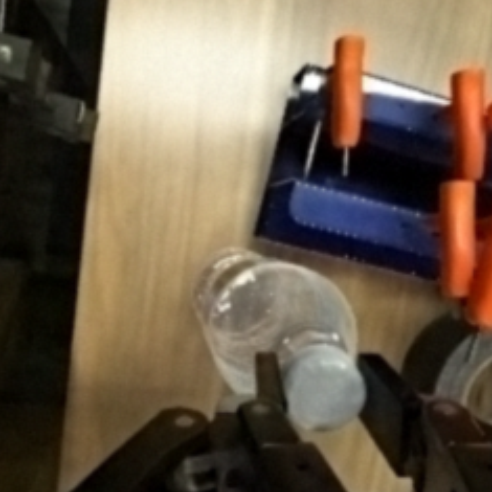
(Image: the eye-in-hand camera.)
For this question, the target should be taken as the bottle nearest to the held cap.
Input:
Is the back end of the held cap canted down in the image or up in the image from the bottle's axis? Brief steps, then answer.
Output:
Leading end at [317, 379]
10 mm back along its center line: [324, 397]
If it were straight, that would be at [327, 390]
The difference has a component of 7.6 px down in the image
At about 3.1 px/mm, that's 7.6 / 3.1 = 2.5 mm
Its back end leans asin(2.5 / 10) = 14° that way, so its leading end points up in the image
Answer: Down
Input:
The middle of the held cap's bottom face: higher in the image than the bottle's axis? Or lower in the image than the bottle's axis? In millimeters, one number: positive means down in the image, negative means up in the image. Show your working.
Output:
Leading end at [317, 379], bottle at [318, 366]
Gap along the axis ≈ 6.3 mm
Pushed straight on, it lands at [312, 373]
Its miss has a component of 7.4 px down in the image
Scale that way ≈ 2.82 px/mm
Offset = 7.4 / 2.82 = 2.6 mm
Answer: 2.6
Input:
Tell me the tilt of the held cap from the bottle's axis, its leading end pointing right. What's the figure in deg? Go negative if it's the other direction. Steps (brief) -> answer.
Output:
Leading end at [317, 379]
10 mm back along its center line: [324, 397]
If it were straight, that would be at [327, 390]
The difference has a component of 3.3 px left
At about 3.09 px/mm, that's 3.3 / 3.09 = 1.1 mm
Its back end leans asin(1.1 / 10) = 6° that way, so its leading end points right
Answer: 6
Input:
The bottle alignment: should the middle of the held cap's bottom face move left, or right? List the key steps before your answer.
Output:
Leading end at [317, 379], bottle at [318, 366]
Gap along the axis ≈ 6.3 mm
Pushed straight on, it lands at [312, 373]
Its miss has a component of 6.4 px left
Scale that way ≈ 2.8 px/mm
Offset = 6.4 / 2.8 = 2.3 mm
Answer: Right
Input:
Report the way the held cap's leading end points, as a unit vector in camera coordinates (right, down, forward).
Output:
[-0.01, -0.33, 0.94]
